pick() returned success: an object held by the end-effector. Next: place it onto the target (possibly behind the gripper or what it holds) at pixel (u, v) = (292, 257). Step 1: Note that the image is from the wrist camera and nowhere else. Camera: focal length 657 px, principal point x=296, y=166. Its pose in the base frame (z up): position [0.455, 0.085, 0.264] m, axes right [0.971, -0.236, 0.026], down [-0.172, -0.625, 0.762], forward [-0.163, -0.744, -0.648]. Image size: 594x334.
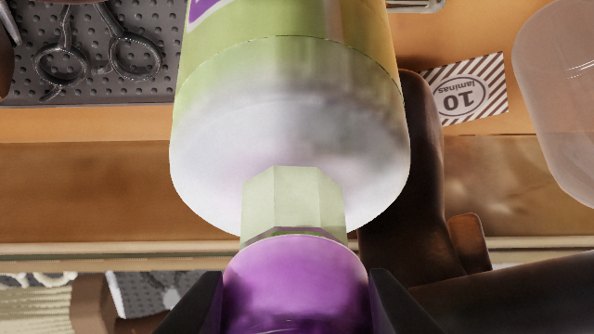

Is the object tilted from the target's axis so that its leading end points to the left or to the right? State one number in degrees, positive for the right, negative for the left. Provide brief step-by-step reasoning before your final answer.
Leading end at x=294, y=279
10 mm back along its center line: x=296, y=324
If it were straight, that would be at x=296, y=328
The difference has a component of 0.2 px to the right
At about 5.58 px/mm, that's 0.2 / 5.58 = 0.0 mm
Its tail end leans asin(0.0 / 10) = 0° that way
=> 0
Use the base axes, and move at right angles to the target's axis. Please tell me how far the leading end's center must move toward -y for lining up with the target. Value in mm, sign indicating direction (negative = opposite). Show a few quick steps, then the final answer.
Move to the right ≈ -0.3 mm, along [0.97, -0.23, 0.00]
Move away from the viewer ≈ 1.6 mm, along [-0.23, -0.97, 0.00]
y: -0.3 × -0.23 + 1.6 × -0.97 = -1.5 mm
=> +1.5
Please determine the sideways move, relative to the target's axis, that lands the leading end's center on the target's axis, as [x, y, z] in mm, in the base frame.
[-0.6, -1.5, 0.0]
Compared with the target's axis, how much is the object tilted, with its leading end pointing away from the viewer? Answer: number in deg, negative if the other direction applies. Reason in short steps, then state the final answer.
If it were straight, the object would be seen about 59° from end-on
It's seen about 52° from end-on
Its tail end leans 59 - 52 = 7° toward the viewer, so its leading end points away from the viewer
=> +7
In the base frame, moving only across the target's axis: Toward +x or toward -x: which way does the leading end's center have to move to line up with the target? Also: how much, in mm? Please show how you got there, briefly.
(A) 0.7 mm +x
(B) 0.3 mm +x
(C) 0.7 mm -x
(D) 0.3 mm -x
Move to the right ≈ -0.3 mm, along [0.97, -0.23, 0.00]
Move away from the viewer ≈ 1.6 mm, along [-0.23, -0.97, 0.00]
x: -0.3 × 0.97 + 1.6 × -0.23 = -0.7 mm
=> C
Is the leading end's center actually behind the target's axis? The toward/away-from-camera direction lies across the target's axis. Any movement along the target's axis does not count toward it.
No
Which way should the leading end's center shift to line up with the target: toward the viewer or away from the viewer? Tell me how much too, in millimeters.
1.6 mm away
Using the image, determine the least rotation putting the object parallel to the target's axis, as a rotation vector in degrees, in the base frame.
[7, -2, 0]
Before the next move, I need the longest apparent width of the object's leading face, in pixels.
145
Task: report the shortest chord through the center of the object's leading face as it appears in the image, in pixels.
90
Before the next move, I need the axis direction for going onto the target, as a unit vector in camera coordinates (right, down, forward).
[-0.03, -0.76, 0.65]
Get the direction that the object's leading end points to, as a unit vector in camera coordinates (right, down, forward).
[-0.03, -0.68, 0.74]
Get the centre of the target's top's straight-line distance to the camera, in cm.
13.1 cm
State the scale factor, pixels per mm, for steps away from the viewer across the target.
2.7
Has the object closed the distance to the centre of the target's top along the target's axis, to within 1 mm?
No
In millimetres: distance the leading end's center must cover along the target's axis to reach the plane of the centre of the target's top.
6.0 mm
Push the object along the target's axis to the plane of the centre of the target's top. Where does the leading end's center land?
x=293, y=253
